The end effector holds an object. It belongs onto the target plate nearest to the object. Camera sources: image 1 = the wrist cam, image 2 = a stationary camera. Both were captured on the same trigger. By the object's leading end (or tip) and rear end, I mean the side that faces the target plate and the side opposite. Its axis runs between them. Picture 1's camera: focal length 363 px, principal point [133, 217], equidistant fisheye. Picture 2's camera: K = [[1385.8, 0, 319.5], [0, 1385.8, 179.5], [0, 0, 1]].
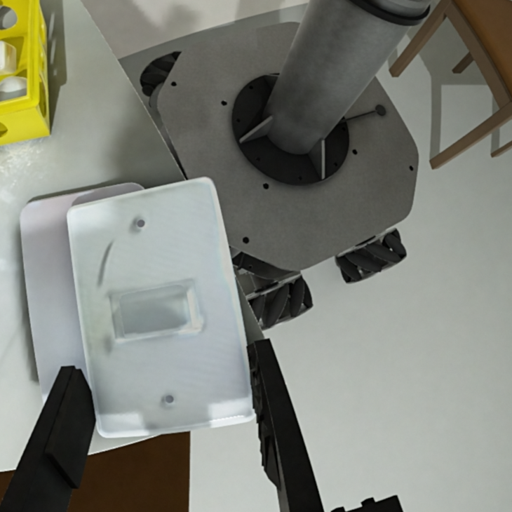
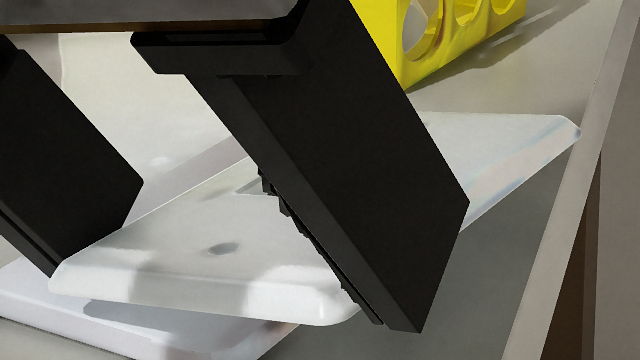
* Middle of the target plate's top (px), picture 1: [93, 304]
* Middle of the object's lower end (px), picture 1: [156, 310]
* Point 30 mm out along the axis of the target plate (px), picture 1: [78, 302]
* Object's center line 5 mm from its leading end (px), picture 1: [154, 310]
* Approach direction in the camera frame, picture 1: [0.09, 0.25, 0.96]
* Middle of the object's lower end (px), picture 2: [334, 209]
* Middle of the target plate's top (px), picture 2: [246, 212]
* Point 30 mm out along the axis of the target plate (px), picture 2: [237, 92]
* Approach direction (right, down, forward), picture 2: [0.05, 0.91, 0.40]
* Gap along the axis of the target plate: 10.3 mm
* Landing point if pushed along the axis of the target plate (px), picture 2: [336, 251]
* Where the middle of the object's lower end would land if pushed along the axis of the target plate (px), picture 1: [157, 310]

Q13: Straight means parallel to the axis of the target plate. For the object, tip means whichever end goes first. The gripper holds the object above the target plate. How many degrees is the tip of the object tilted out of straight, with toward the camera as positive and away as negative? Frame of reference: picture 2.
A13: +6°

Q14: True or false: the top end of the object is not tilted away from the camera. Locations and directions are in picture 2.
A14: False

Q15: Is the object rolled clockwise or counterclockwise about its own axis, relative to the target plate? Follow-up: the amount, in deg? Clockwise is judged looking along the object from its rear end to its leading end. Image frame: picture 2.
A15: 0°

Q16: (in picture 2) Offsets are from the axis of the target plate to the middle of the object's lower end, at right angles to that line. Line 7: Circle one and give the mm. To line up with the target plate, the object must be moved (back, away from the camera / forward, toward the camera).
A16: Back, away from the camera, 23.4 mm

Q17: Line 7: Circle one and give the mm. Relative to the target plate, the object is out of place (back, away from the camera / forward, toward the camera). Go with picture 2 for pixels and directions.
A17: Forward, toward the camera, 23.4 mm

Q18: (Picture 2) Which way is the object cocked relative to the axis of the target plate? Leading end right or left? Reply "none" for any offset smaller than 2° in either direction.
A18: Right

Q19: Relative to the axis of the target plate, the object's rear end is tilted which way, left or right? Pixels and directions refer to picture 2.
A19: Left

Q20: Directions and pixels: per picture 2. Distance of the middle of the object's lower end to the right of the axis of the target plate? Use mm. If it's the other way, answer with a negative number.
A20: 19.9

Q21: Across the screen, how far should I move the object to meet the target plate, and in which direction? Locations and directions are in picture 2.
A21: 19.9 mm to the left

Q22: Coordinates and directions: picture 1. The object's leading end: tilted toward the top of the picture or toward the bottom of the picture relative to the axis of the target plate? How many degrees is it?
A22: 0°

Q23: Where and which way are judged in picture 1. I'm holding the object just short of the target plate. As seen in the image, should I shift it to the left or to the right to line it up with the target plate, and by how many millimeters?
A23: To the left, 30.5 mm

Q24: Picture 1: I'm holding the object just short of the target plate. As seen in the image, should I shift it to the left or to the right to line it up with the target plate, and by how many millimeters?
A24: To the left, 30.5 mm
